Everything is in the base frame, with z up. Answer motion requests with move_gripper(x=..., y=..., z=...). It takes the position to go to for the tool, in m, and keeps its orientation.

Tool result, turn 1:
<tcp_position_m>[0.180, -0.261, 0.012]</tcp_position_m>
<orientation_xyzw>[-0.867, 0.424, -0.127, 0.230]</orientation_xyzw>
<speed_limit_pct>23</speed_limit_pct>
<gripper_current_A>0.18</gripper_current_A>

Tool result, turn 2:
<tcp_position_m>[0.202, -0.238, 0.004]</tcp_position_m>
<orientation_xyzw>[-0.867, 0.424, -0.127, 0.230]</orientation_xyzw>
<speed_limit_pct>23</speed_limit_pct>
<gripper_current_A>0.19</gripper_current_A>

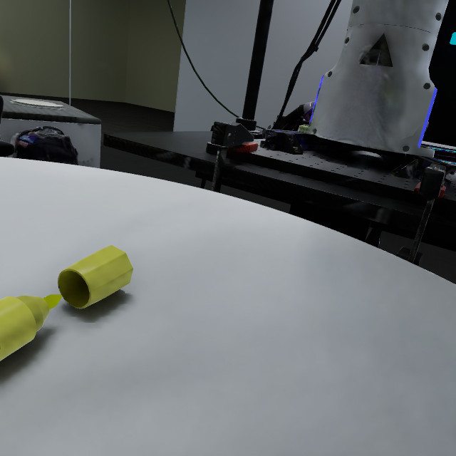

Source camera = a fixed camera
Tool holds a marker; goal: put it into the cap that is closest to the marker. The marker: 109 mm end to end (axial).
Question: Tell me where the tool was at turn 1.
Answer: [0.180, -0.261, 0.012]
